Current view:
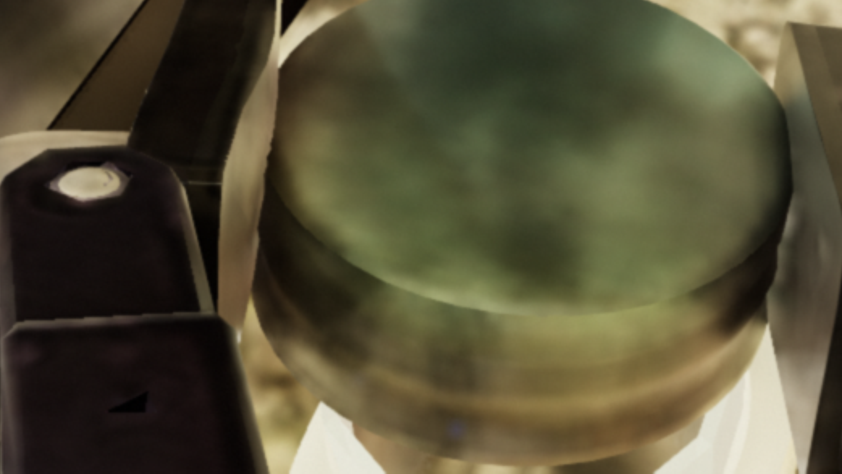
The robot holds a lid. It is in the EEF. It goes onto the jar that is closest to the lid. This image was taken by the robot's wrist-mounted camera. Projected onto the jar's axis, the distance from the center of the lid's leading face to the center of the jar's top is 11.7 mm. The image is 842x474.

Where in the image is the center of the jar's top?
(524, 333)

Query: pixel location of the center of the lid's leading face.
(511, 266)

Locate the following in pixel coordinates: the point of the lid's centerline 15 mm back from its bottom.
(526, 127)

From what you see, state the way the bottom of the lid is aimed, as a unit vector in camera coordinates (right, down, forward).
[-0.07, 0.82, 0.56]

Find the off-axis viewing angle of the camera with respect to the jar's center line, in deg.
29.8°

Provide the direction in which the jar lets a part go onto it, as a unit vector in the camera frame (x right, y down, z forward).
[0.09, 0.63, 0.77]

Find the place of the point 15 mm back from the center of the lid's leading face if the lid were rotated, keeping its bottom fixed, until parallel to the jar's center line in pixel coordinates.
(495, 166)

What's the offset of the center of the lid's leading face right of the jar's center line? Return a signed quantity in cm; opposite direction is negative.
-0.02

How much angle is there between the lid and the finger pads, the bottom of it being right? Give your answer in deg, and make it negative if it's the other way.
0.1

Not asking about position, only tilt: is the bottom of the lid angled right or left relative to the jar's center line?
left

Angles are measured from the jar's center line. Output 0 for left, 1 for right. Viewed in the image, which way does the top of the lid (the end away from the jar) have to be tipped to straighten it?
0

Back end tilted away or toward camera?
away

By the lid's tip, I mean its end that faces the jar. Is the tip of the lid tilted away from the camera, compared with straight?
No
